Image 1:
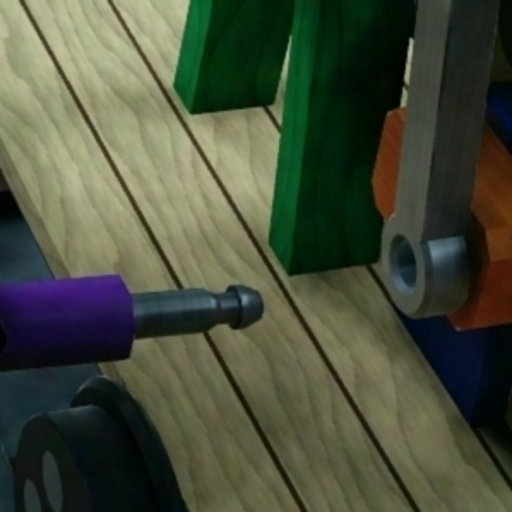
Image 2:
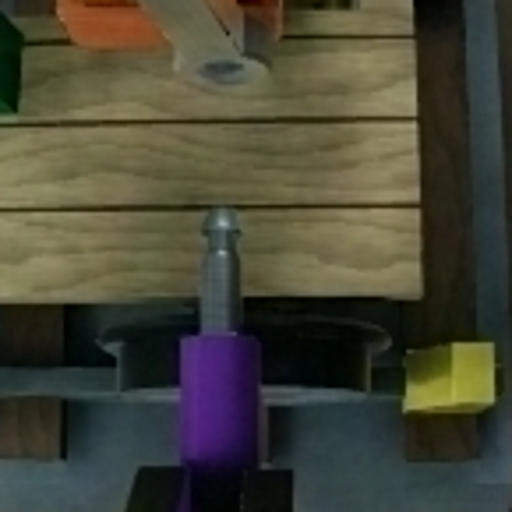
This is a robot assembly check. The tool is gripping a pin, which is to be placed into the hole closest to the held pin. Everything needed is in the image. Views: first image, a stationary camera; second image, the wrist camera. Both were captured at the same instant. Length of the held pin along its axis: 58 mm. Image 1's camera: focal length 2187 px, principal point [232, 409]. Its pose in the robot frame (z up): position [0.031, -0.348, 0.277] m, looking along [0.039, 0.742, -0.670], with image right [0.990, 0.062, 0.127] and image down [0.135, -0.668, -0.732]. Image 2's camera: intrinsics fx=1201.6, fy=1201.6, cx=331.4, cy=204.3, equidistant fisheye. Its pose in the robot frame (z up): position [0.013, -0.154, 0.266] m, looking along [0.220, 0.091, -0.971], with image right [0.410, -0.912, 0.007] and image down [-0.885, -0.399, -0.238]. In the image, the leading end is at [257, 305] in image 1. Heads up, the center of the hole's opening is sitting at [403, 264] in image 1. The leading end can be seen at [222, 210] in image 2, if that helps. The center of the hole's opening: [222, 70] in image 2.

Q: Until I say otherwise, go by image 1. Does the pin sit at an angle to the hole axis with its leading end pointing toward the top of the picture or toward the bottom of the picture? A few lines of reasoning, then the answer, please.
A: Leading end at [257, 305]
30 mm back along its center line: [44, 324]
If it were straight, that would be at [42, 341]
The difference has a component of 15.9 px toward the top of the picture
At about 7.81 px/mm, that's 15.9 / 7.81 = 2.0 mm
Its back end leans asin(2.0 / 30) = 4° that way, so its leading end points toward the bottom of the picture
Answer: Down
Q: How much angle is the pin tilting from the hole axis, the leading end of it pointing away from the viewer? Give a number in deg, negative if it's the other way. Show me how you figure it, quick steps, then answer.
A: Leading end at [257, 305]
30 mm back along its center line: [44, 324]
If it were straight, that would be at [42, 341]
The difference has a component of 4.0 px toward the viewer
At about 2.06 px/mm, that's 4.0 / 2.06 = 1.9 mm
Its back end leans asin(1.9 / 30) = 4° that way, so its leading end points away from the viewer
Answer: +4
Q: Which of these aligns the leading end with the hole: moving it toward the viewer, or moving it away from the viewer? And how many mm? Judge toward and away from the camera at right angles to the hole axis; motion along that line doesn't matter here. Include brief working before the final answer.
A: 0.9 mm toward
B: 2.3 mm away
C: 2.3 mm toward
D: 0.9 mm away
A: Image 1: leading end at [257, 305], hole at [403, 264]
Image 2: leading end at [222, 210], hole at [222, 70]
Let g be the gap along the axis, d the offset away from image 1's camera, and s the offset downward in image 1
s ≈ 2.2 mm
In image 1 it looks 19.9 mm out along the axis: 0.91 g + 0.42 d = 19.9
In image 2 it looks 0.1 mm across the axis (right is positive): -0.67 d + 0.74 s = 0.1
Solving: g = 20.8 mm, d = 2.3 mm
Answer: C
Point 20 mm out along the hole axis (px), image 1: [266, 287]
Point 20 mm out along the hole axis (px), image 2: [221, 200]
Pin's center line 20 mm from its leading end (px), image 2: [220, 342]
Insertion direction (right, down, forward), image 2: [-0.01, -0.97, 0.22]
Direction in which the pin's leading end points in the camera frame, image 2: [-0.02, -0.95, 0.31]
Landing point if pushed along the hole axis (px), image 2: [223, 77]
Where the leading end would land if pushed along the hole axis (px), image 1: [398, 281]
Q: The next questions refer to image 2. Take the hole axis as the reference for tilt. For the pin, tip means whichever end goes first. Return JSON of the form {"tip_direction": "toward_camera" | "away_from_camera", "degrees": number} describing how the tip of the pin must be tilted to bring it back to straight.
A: {"tip_direction": "toward_camera", "degrees": 5}
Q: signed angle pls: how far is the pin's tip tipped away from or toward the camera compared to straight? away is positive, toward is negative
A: +5°
